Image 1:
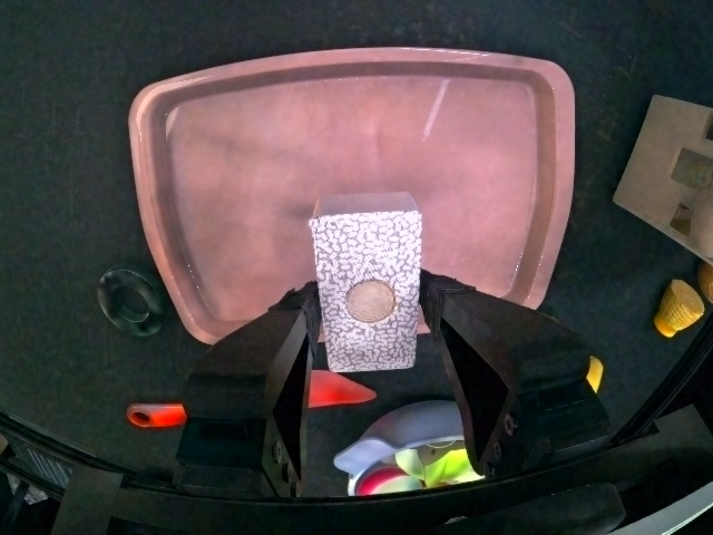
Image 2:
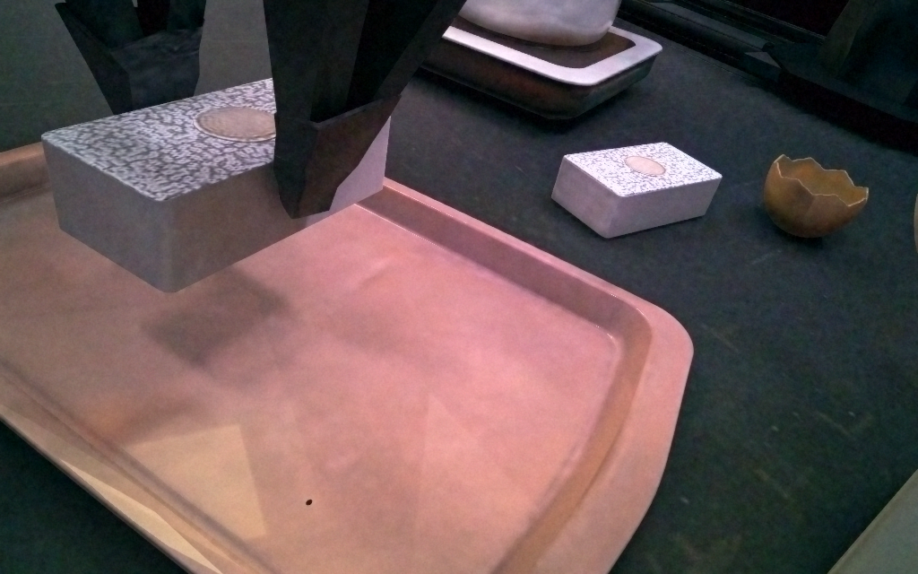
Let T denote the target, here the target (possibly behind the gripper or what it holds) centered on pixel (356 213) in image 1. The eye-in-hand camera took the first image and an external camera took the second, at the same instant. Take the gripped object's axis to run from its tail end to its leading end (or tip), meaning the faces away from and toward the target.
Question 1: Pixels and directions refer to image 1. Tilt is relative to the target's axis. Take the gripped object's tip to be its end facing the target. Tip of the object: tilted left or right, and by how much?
Right by 2°
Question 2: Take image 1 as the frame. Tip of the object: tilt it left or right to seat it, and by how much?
Left by 2°
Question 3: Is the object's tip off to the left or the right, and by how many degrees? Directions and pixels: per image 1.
The right, 2°
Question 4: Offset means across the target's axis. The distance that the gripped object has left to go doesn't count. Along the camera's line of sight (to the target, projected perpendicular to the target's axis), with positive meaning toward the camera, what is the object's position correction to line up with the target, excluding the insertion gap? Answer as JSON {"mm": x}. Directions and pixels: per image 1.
{"mm": 16}
